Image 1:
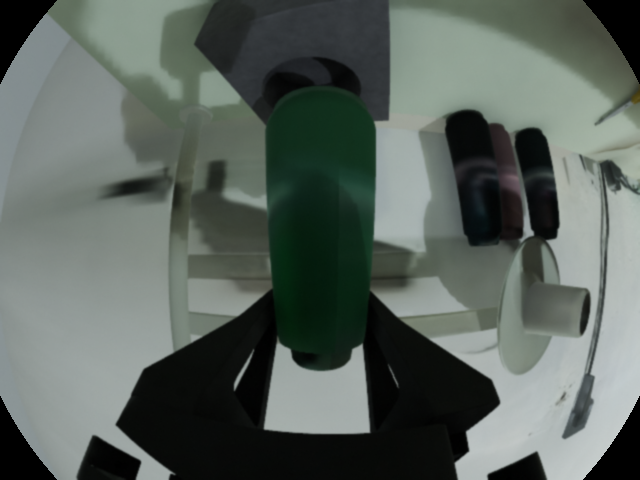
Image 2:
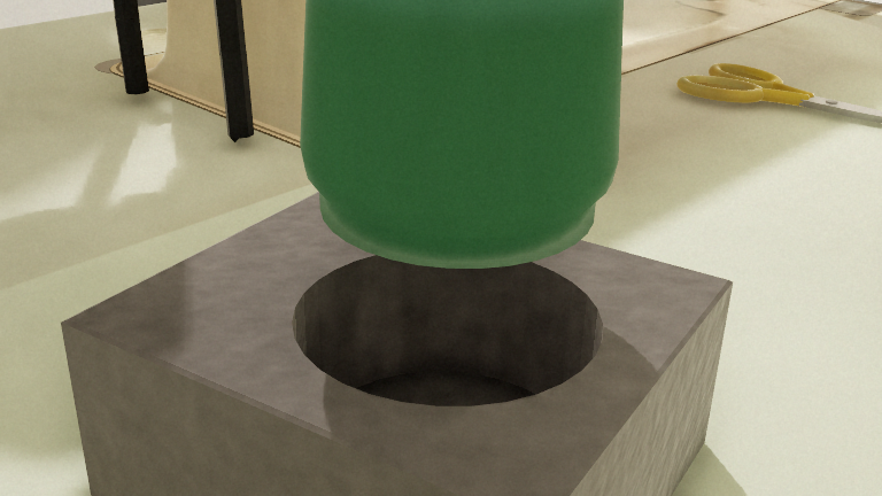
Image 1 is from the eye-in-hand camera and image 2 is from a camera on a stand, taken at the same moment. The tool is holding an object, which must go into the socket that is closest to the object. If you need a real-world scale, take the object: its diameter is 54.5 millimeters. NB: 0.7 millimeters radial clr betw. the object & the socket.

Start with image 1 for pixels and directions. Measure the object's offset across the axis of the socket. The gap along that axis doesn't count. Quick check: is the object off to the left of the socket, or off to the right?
It's off to the right.

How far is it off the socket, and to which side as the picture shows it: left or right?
5.0 mm to the right

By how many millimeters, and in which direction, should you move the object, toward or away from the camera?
3.4 mm away from the camera

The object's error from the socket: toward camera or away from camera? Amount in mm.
Toward camera, 3.4 mm.
